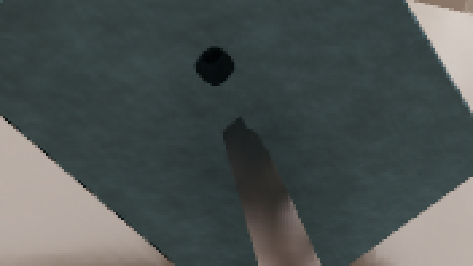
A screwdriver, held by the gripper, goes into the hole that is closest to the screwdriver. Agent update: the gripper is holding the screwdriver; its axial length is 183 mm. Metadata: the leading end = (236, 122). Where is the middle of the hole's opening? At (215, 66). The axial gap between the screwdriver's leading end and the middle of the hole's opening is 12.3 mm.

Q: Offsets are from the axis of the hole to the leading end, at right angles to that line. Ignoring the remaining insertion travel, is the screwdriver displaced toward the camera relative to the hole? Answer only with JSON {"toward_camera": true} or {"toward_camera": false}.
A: {"toward_camera": false}

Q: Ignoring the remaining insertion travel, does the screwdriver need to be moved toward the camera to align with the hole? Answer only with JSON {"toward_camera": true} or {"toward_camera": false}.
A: {"toward_camera": true}

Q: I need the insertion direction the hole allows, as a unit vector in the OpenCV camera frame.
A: [-0.18, -0.49, 0.85]

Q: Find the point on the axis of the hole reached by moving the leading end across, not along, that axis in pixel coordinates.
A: (222, 91)

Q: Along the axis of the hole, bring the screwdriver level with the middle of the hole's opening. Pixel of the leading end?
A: (227, 95)
